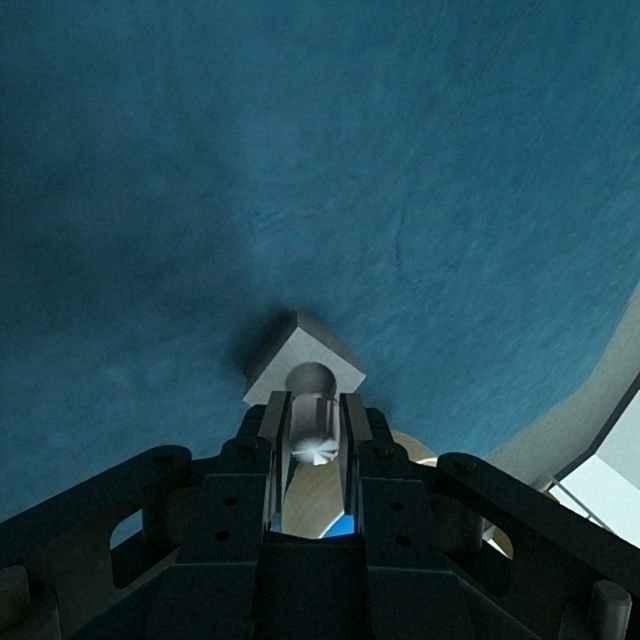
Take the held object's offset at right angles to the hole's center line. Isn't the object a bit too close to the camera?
Yes
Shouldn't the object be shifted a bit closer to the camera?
No
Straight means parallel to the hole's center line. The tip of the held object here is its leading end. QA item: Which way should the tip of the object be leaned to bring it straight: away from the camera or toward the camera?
The tip should be leaned 22° away from the camera.
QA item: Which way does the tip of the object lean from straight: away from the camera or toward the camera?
The tip leans 22° toward the camera.
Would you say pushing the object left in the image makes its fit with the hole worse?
No
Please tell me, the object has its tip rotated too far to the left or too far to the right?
Too far to the right.
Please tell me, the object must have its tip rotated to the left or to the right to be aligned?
To the left.
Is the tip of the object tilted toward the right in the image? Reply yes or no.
yes
